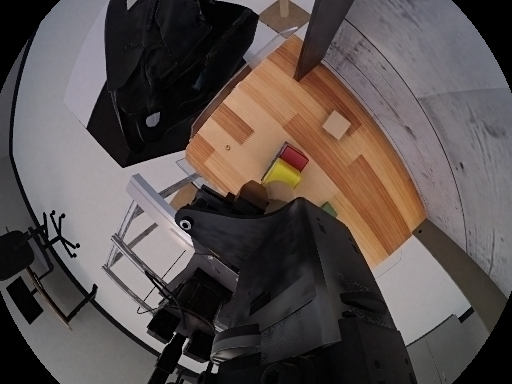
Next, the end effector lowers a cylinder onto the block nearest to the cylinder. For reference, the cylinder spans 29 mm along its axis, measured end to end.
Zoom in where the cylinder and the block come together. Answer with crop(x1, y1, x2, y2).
crop(220, 150, 320, 250)
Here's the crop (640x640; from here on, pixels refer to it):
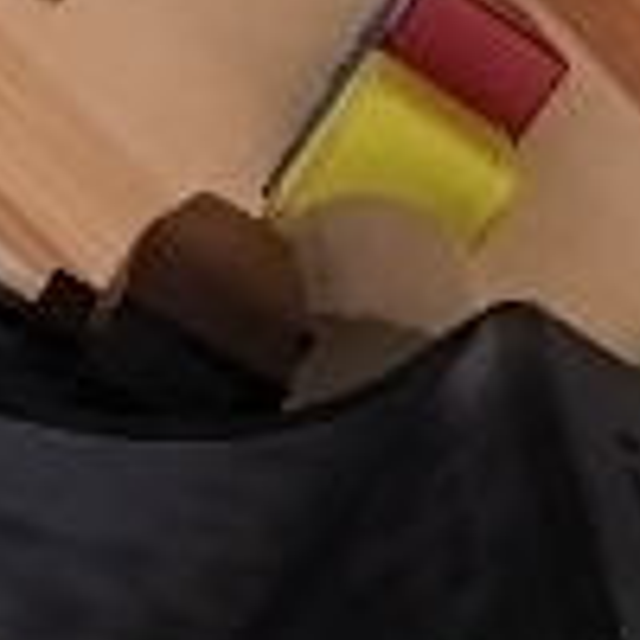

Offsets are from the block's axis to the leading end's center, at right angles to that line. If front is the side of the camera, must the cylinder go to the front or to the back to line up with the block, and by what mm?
To the front, 2.8 mm.

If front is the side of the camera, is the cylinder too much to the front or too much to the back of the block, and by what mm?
Too much to the back, 2.8 mm.

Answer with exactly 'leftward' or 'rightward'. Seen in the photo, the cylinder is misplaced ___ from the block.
leftward

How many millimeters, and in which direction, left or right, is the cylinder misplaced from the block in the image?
2.3 mm, left

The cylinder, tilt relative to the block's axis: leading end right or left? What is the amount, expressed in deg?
2 degrees left

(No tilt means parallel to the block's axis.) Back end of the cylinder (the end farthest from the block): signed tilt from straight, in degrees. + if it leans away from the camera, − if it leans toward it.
9°
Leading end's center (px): [366, 297]
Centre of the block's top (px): [394, 205]
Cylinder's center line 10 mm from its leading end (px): [363, 339]
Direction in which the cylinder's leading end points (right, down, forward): [0.13, -0.47, 0.87]
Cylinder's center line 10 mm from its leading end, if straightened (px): [362, 326]
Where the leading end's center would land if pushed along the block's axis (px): [377, 220]
